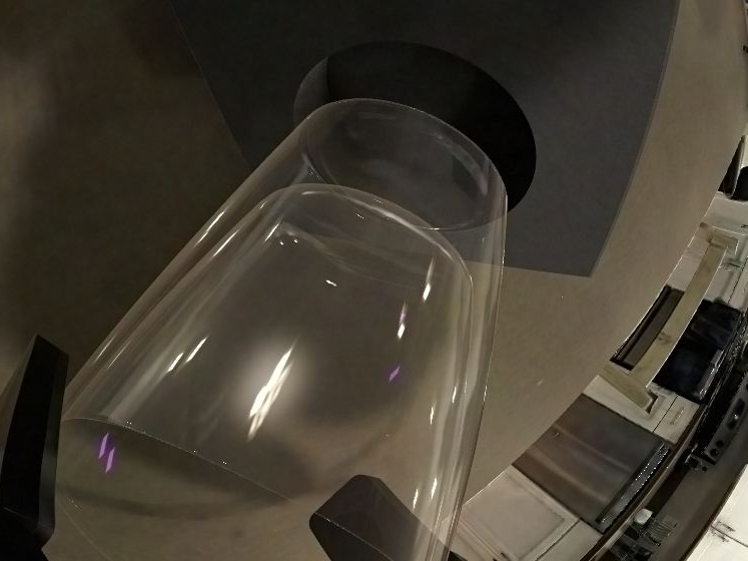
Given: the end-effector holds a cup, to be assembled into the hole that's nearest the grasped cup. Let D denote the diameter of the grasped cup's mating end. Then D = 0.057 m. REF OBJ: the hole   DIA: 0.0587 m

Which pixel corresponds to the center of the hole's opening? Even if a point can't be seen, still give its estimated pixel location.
(408, 153)
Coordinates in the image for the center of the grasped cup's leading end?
(399, 178)
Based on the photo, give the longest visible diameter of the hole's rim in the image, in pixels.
250 px
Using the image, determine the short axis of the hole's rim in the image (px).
179 px
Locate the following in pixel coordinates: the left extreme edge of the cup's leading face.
(301, 136)
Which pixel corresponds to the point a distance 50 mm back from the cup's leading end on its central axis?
(302, 385)
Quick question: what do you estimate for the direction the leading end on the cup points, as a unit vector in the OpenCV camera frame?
[0.40, -0.77, 0.50]
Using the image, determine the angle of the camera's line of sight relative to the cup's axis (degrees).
58 degrees
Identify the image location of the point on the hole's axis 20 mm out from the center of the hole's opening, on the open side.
(382, 220)
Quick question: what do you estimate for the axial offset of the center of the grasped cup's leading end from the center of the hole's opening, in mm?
5 mm
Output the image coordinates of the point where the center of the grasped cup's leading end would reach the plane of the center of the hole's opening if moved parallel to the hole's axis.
(405, 162)
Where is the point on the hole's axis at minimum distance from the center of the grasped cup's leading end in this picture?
(402, 169)
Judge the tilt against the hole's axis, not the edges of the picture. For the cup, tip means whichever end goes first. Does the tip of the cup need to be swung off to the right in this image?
No.
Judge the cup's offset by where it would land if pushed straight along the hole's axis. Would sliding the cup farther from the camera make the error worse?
Yes
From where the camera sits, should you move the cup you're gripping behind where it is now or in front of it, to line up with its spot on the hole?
In front
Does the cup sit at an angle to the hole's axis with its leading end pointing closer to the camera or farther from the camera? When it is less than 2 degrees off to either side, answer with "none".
closer
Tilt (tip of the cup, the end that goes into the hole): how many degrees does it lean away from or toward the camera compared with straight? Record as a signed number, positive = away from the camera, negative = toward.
-8°
